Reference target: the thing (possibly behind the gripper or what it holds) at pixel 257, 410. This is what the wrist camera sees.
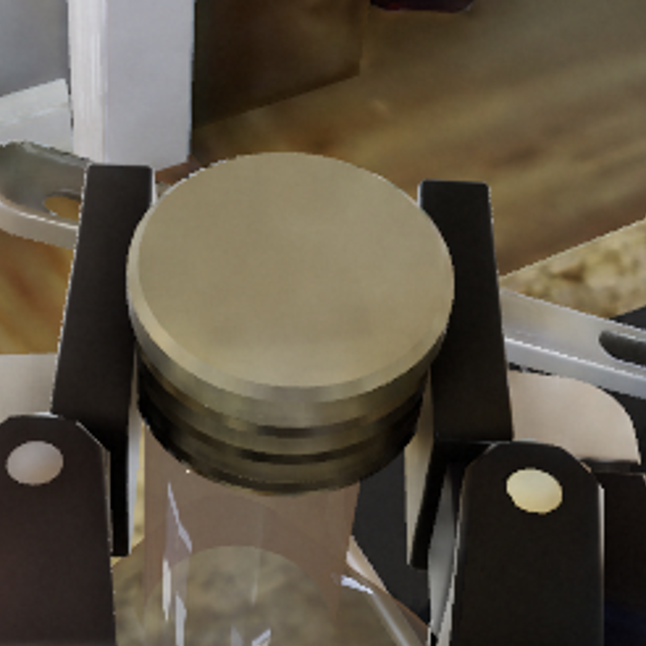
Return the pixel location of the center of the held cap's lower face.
(281, 368)

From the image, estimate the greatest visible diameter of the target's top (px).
226 px

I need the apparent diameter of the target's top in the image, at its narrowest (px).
173 px

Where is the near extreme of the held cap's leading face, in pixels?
(269, 497)

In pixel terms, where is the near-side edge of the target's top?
(248, 502)

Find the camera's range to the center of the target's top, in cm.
16.3 cm

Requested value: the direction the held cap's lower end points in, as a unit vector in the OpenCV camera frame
[-0.06, 0.64, 0.77]

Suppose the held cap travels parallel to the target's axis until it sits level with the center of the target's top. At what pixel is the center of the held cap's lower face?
(273, 438)

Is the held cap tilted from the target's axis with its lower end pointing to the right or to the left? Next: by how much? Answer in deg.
0°

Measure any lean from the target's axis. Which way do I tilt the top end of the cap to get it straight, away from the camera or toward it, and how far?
Away from the camera, 5 degrees

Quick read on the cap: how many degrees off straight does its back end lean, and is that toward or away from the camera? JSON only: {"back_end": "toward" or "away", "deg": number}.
{"back_end": "toward", "deg": 5}

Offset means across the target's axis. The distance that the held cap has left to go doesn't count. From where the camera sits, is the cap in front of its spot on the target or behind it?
in front

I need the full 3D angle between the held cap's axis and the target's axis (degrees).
5°
